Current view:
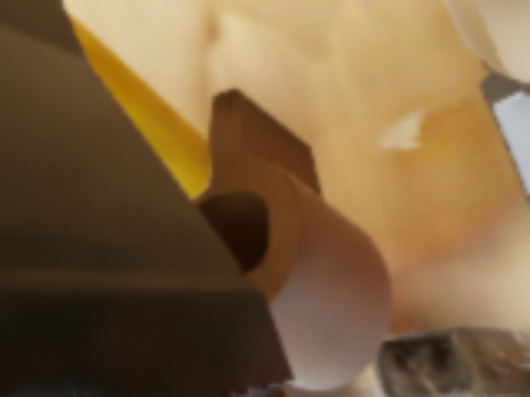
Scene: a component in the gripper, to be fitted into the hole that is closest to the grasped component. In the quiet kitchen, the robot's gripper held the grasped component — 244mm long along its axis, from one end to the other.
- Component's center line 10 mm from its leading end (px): (160, 158)
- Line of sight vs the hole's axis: 44 deg
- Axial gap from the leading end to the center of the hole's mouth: 12.9 mm
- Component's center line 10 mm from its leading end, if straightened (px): (156, 157)
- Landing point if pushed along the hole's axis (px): (214, 198)
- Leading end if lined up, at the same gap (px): (191, 210)
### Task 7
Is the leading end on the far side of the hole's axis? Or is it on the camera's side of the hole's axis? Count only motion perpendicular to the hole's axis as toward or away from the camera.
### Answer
Far side
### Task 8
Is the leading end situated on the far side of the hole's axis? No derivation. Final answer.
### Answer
Yes
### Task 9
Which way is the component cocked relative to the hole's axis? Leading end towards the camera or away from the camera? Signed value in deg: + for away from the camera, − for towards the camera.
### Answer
+9
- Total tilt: 9 deg
